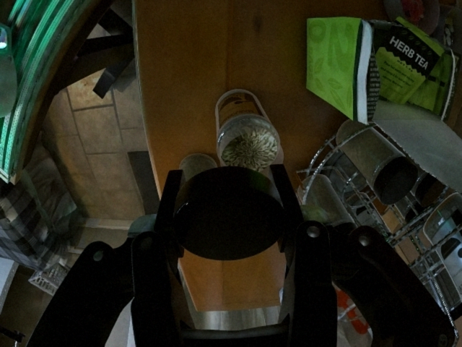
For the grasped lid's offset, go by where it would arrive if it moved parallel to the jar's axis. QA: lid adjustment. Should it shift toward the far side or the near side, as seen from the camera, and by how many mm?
Far side, 10.5 mm
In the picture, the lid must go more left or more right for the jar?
More right
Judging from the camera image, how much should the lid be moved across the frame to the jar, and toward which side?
16.4 mm toward the right
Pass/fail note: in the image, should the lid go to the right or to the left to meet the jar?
To the right
